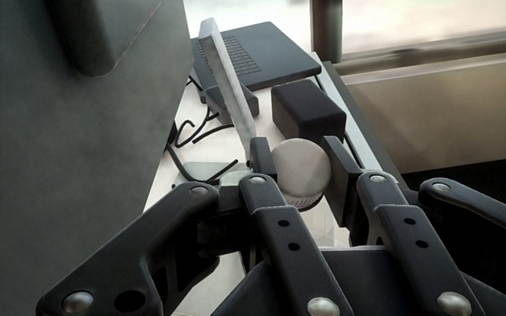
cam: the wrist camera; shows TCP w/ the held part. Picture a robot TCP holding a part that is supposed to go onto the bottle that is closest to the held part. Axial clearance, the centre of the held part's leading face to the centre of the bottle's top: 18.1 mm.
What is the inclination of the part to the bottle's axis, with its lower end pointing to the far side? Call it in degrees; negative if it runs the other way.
+29
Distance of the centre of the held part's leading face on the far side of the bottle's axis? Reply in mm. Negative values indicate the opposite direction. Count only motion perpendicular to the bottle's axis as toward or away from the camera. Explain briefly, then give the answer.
Lower end at (293, 182), bottle at (302, 218)
Gap along the axis ≈ 18.1 mm
Pushed straight on, it lands at (295, 213)
Its miss has a component of 5.4 px to the far side
Scale that way ≈ 1.56 px/mm
Offset = 5.4 / 1.56 = 3.5 mm
=> +3.5
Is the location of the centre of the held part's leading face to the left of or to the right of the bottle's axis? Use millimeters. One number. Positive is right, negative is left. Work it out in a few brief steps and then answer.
Lower end at (293, 182), bottle at (302, 218)
Gap along the axis ≈ 18.1 mm
Pushed straight on, it lands at (295, 213)
Its miss has a component of 7.3 px left
Scale that way ≈ 2.26 px/mm
Offset = 7.3 / 2.26 = 3.2 mm
=> -3.2
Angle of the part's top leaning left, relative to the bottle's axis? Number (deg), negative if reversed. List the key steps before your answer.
Lower end at (293, 182)
10 mm back along its center line: (297, 172)
If it were straight, that would be at (291, 163)
The difference has a component of 5.0 px right
At about 2.48 px/mm, that's 5.0 / 2.48 = 2.0 mm
Its top leans asin(2.0 / 10) = 12° that way, so its lower end points left
=> -12
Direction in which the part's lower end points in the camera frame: [-0.08, 0.44, 0.90]
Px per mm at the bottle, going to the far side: 1.6
